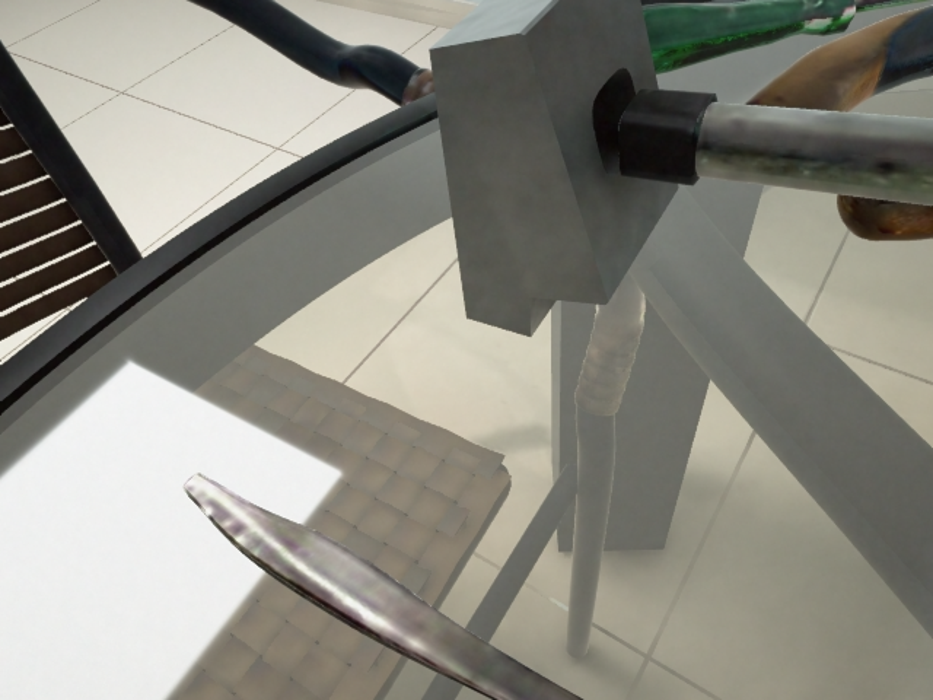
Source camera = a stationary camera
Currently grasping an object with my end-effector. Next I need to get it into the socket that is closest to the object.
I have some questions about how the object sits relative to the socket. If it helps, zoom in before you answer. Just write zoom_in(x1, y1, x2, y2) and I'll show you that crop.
zoom_in(530, 0, 920, 390)
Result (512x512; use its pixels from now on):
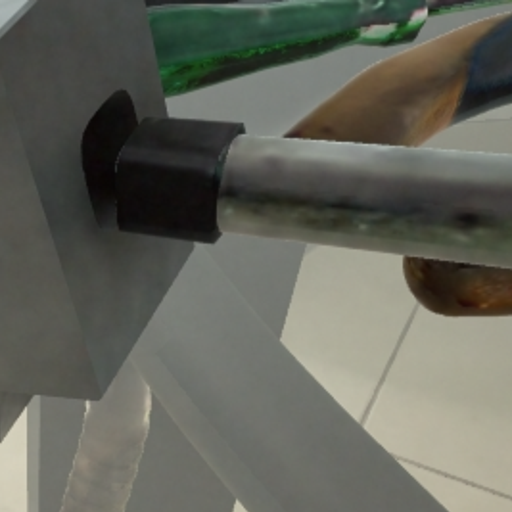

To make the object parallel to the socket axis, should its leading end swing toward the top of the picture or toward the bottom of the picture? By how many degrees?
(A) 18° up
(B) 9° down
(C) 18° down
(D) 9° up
B

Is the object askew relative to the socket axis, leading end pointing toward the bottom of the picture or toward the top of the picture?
Up

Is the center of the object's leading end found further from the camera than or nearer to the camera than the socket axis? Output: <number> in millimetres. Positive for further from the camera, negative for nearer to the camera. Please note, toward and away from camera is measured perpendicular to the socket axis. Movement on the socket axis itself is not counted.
0.6

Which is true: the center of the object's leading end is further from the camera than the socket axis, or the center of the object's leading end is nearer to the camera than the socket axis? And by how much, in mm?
0.6 mm further

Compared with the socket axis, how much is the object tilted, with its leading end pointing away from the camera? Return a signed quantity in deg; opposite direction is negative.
-7

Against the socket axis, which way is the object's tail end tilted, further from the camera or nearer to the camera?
Further
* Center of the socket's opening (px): (115, 161)
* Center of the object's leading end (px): (128, 174)
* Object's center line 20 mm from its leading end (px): (273, 188)
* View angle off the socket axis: 63°
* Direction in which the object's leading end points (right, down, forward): [-0.85, -0.24, 0.47]
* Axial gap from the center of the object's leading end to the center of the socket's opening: 1.8 mm
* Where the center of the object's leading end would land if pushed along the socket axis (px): (117, 175)
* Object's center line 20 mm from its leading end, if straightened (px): (271, 165)
